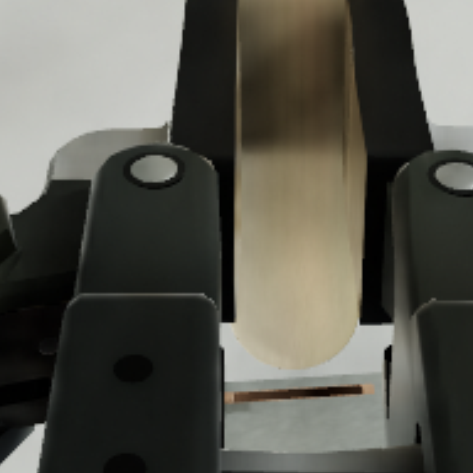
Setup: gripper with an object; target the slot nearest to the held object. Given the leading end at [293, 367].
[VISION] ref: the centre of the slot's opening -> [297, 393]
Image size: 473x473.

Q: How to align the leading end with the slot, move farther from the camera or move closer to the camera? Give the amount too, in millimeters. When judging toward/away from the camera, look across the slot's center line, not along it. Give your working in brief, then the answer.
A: Leading end at [293, 367], slot at [297, 393]
Gap along the axis ≈ 6.8 mm
Pushed straight in, it lands at [296, 412]
Its miss has a component of 18.7 px closer to the camera
Scale that way ≈ 3.61 px/mm
Offset = 18.7 / 3.61 = 5.2 mm
Answer: 5.2 mm farther

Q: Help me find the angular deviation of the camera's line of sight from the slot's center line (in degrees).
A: 61

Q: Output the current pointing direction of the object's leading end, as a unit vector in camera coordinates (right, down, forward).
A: [0.01, 0.97, 0.26]

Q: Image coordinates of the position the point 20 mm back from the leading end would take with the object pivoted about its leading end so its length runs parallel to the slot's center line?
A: [283, 230]
